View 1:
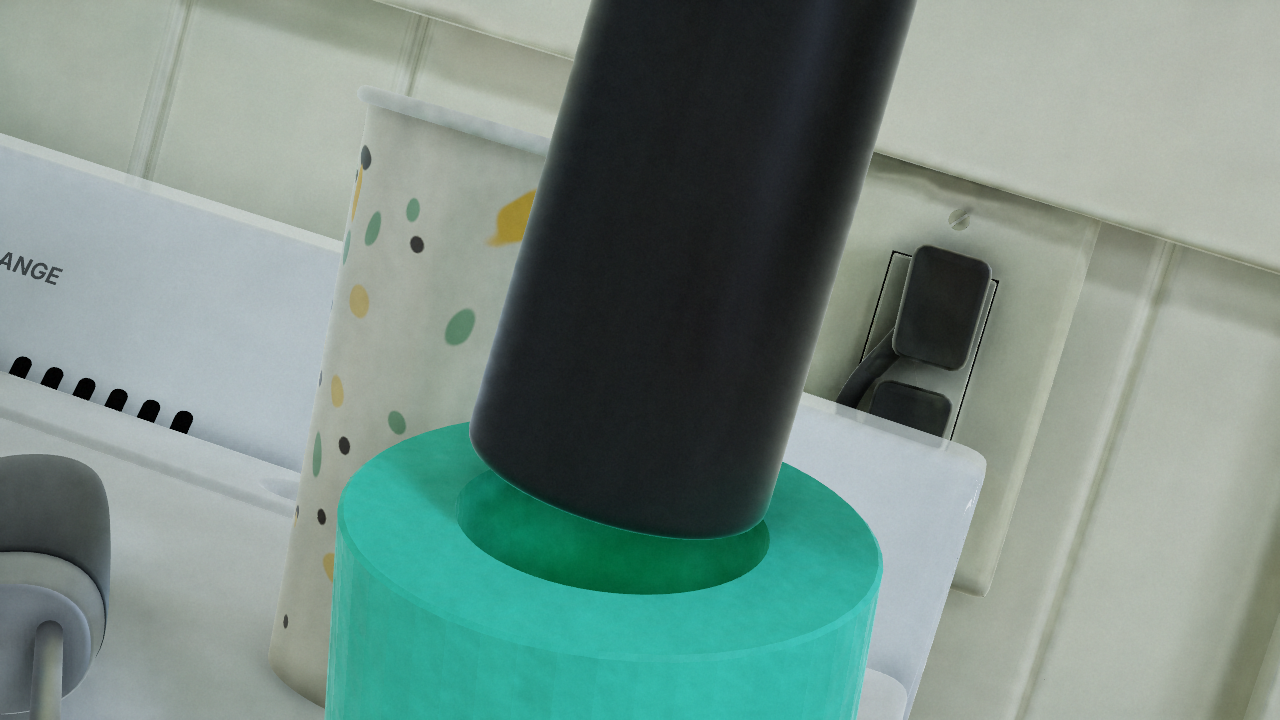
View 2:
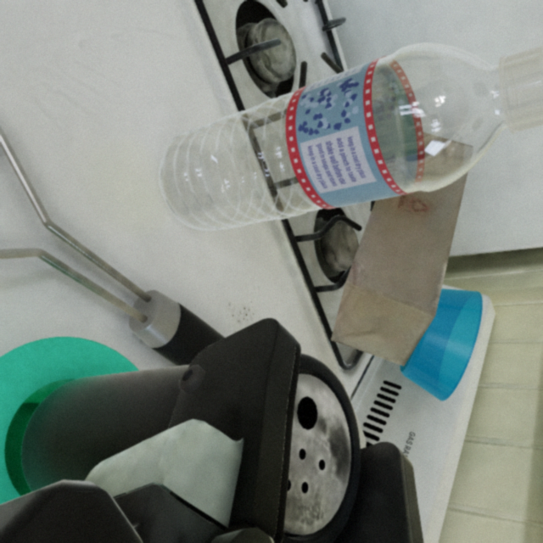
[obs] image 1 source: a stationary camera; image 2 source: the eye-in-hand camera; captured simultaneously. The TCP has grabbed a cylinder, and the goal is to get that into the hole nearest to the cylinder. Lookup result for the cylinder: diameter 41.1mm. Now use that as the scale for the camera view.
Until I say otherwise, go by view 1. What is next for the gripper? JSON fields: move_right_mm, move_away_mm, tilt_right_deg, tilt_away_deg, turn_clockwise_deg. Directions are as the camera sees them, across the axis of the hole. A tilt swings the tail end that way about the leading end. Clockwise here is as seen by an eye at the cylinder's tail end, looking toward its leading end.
{"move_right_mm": 0.4, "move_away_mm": -1.8, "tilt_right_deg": -9, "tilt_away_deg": -5, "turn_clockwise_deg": 0}
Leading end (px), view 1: [615, 478]
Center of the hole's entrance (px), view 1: [613, 518]
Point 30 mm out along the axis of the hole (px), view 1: [638, 306]
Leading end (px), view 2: [86, 442]
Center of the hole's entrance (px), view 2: [74, 442]
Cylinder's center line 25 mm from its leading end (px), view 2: [127, 443]
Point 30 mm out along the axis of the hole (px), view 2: [122, 424]
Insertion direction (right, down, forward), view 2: [-0.71, 0.38, 0.59]
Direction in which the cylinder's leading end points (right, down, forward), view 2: [-0.72, 0.22, 0.66]
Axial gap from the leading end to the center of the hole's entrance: 5 mm
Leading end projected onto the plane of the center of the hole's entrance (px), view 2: [79, 444]
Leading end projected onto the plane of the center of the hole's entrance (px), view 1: [611, 512]
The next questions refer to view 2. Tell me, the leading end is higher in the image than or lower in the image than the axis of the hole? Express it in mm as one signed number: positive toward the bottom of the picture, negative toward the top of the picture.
1
